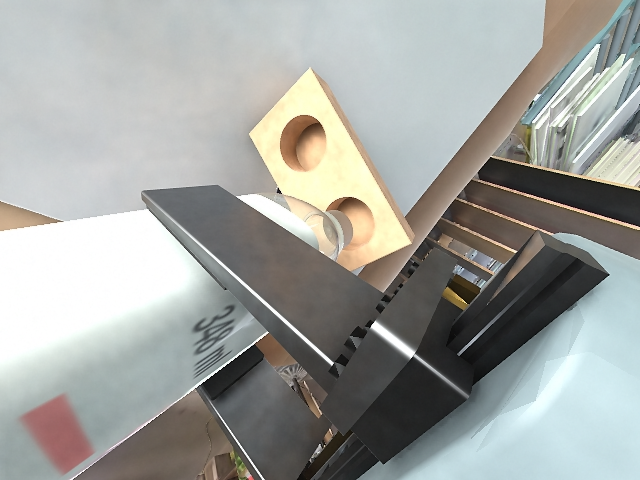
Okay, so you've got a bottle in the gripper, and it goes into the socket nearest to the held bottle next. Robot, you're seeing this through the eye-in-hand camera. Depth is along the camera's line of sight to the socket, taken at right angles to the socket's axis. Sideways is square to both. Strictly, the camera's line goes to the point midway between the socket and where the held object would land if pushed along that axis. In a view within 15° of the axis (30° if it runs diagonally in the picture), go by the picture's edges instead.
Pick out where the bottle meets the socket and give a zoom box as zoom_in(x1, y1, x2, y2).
zoom_in(170, 120, 420, 370)
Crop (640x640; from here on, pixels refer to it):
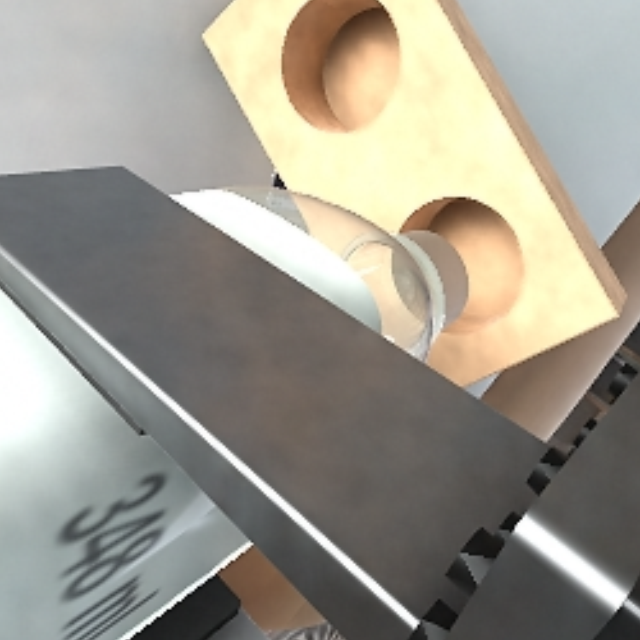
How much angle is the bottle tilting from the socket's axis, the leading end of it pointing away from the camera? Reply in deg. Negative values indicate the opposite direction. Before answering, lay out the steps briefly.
If it were straight, the bottle would be seen about 24° from end-on
It's seen about 35° from end-on
Its rear end leans 35 - 24 = 11° away from the camera, so its leading end points towards the camera
=> -11
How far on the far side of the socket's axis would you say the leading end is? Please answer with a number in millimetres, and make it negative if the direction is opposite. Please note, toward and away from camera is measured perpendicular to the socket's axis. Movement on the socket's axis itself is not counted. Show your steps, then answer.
Leading end at (423, 281), socket at (454, 267)
Gap along the axis ≈ 6.0 mm
Pushed straight in, it lands at (430, 277)
Its miss has a component of 26.3 px away from the camera
Scale that way ≈ 2.86 px/mm
Offset = 26.3 / 2.86 = 9.2 mm
=> 9.2
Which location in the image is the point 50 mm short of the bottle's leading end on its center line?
(318, 325)
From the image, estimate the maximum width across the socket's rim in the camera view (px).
139 px
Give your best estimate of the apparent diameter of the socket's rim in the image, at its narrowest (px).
131 px
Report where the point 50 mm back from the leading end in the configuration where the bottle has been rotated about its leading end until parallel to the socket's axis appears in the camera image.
(347, 314)
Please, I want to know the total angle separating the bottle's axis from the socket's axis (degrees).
11°
